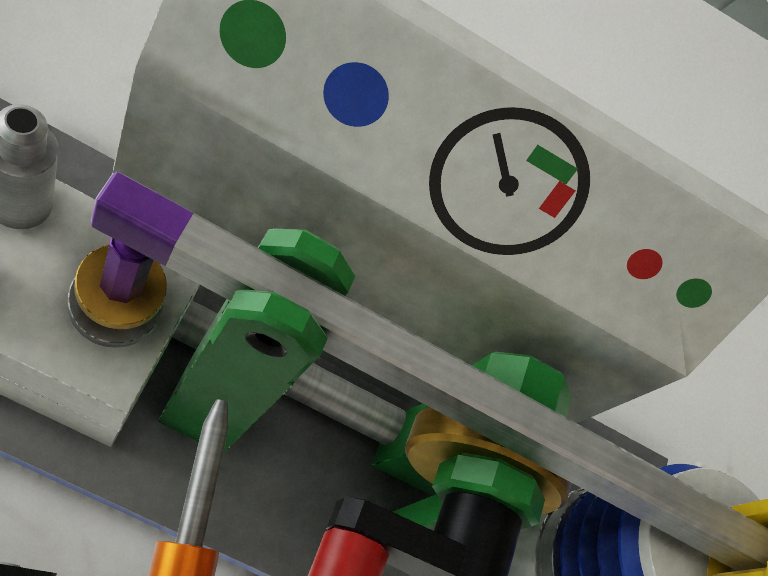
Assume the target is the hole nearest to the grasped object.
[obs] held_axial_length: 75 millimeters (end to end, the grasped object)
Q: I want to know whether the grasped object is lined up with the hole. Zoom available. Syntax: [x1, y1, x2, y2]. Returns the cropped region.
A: [80, 280, 310, 510]
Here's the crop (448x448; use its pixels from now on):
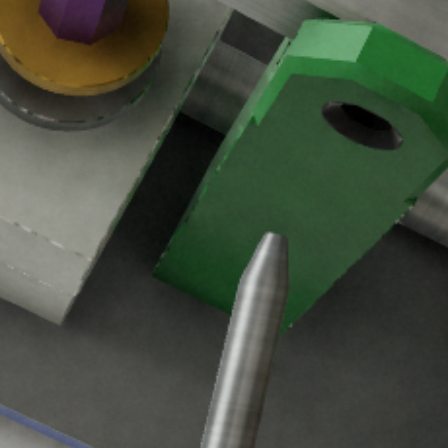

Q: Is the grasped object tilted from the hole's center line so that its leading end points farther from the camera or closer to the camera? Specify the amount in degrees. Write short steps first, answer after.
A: If it were straight, the grasped object would be seen about 71° from end-on
It's seen about 78° from end-on
Its rear end leans 78 - 71 = 7° farther from the camera, so its leading end points closer to the camera
So: closer, 7°

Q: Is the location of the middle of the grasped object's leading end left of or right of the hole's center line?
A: left

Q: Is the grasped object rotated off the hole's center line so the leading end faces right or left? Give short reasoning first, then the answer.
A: Leading end at [276, 236]
20 mm back along its center line: [237, 403]
If it were straight, that would be at [199, 387]
The difference has a component of 41.1 px right
At about 8.74 px/mm, that's 41.1 / 8.74 = 4.7 mm
Its rear end leans asin(4.7 / 20) = 14° that way, so its leading end points left
So: left

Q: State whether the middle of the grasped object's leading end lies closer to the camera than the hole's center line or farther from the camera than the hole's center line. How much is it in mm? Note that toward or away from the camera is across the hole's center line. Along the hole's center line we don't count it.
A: farther, 8.9 mm

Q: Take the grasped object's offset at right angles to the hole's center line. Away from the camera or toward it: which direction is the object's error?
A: Away from the camera.

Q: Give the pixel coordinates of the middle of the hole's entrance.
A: [362, 126]

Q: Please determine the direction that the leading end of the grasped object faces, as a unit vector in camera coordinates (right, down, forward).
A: [0.15, -0.92, 0.37]

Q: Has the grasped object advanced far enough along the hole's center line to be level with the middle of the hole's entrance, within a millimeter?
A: no

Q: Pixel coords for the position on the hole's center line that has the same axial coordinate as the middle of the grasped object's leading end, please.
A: [313, 225]

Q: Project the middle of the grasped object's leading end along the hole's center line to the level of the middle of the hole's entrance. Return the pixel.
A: [324, 139]

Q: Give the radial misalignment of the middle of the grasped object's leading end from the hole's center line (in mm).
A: 9.5 mm
